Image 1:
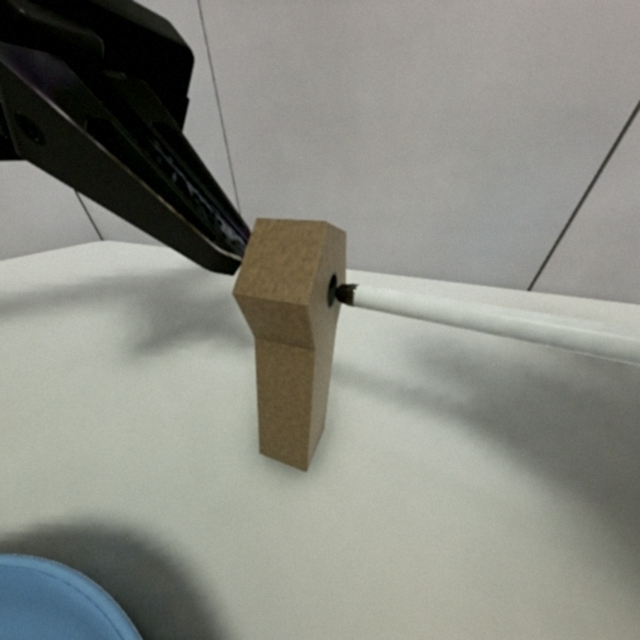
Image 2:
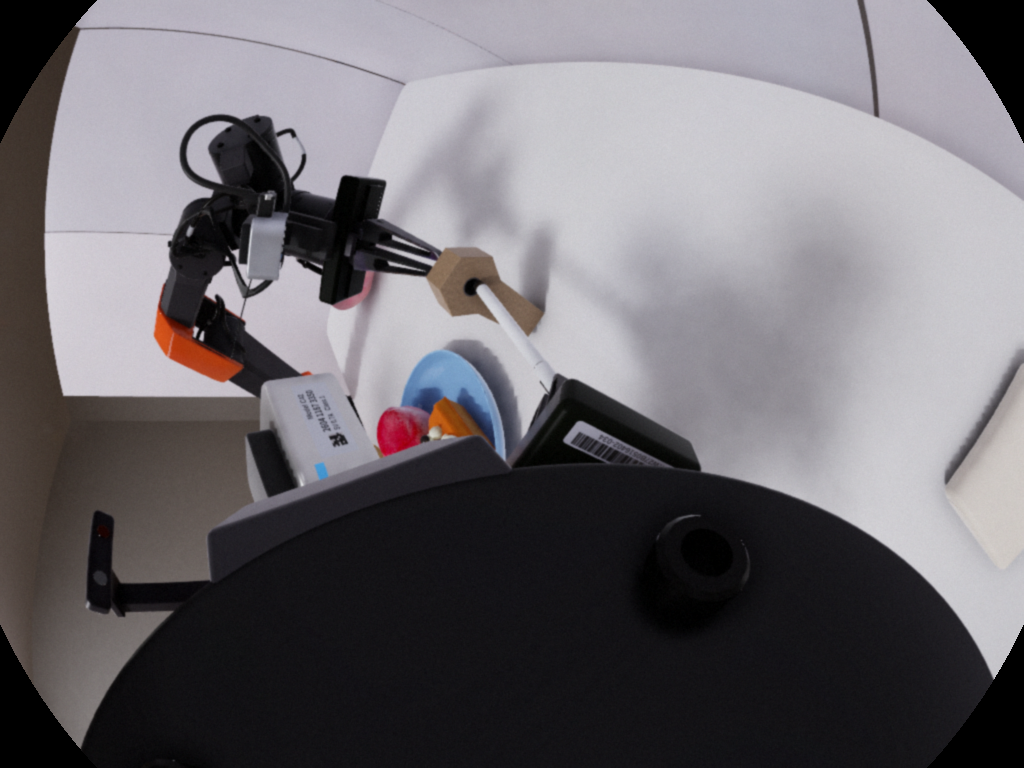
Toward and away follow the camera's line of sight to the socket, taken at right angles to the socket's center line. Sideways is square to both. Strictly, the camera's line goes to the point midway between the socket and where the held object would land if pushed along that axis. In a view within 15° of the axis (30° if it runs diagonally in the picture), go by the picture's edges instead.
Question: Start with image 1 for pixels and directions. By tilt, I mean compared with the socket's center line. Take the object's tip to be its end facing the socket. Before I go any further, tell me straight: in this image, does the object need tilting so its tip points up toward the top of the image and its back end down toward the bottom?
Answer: No

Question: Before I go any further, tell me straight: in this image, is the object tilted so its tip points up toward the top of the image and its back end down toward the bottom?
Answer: Yes

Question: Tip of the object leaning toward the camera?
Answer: No

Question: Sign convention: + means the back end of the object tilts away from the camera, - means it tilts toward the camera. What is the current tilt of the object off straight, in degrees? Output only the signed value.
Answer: -9.8

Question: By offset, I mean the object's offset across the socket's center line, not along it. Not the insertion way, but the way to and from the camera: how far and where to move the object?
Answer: 4 mm closer to the camera

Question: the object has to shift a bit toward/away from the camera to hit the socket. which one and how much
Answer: toward, 4 mm

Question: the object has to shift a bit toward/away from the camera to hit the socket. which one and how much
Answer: toward, 4 mm
